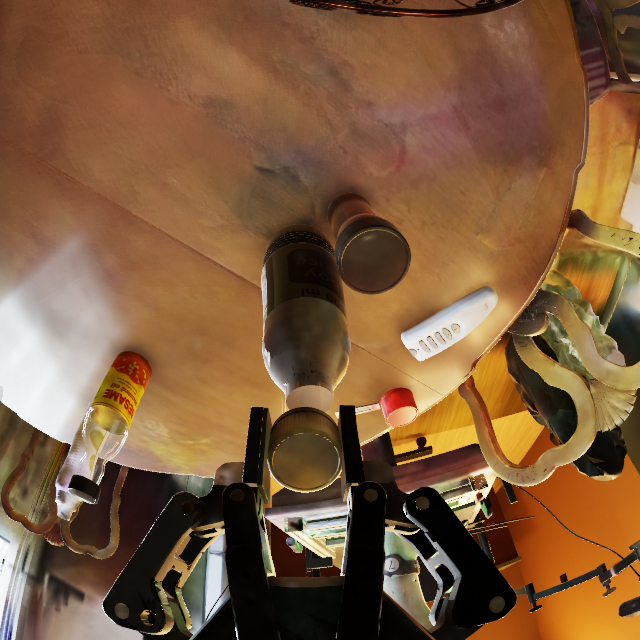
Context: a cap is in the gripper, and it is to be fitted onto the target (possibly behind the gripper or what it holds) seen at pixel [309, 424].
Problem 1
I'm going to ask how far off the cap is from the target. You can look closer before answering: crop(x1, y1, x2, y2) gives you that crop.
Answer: crop(240, 370, 350, 480)
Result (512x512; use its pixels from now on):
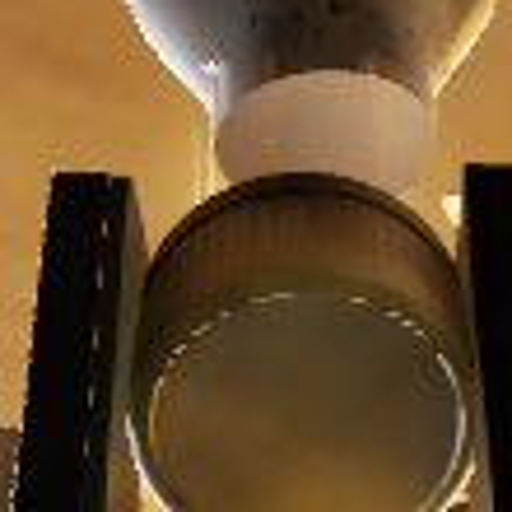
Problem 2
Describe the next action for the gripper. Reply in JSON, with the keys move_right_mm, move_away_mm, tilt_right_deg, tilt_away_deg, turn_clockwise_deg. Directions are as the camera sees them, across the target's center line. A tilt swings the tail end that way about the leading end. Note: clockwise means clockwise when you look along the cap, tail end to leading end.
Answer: {"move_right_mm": 2.6, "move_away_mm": -0.1, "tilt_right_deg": 0, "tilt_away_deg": 29, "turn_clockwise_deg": 0}
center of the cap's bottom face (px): (301,324)
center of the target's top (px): (323,251)
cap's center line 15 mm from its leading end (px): (304,400)
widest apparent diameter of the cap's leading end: 328 px
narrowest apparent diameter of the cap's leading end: 289 px
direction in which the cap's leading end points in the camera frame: [-0.06, -0.11, 0.99]
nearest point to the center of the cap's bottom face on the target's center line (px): (327,323)
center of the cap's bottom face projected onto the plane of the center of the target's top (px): (298,253)
